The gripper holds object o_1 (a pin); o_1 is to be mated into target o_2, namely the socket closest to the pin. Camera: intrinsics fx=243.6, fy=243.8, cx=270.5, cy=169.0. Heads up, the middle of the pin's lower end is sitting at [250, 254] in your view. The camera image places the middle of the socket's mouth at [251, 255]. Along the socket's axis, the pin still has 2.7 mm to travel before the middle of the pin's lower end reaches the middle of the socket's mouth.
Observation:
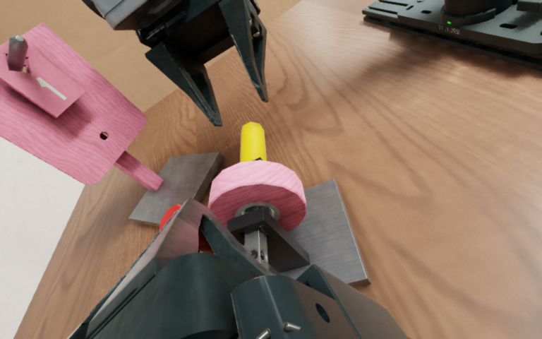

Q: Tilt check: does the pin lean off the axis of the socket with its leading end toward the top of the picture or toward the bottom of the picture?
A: Up
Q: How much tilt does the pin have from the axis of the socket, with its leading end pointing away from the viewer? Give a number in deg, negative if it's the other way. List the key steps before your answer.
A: Leading end at [250, 254]
50 mm back along its center line: [181, 224]
If it were straight, that would be at [195, 214]
The difference has a component of 5.6 px away from the viewer
At about 1.23 px/mm, that's 5.6 / 1.23 = 4.6 mm
Its rear end leans asin(4.6 / 50) = 5° that way, so its leading end points toward the viewer
Answer: -5
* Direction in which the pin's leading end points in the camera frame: [0.60, 0.50, 0.63]
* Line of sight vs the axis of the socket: 39 degrees
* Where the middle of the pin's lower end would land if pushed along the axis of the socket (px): [252, 255]
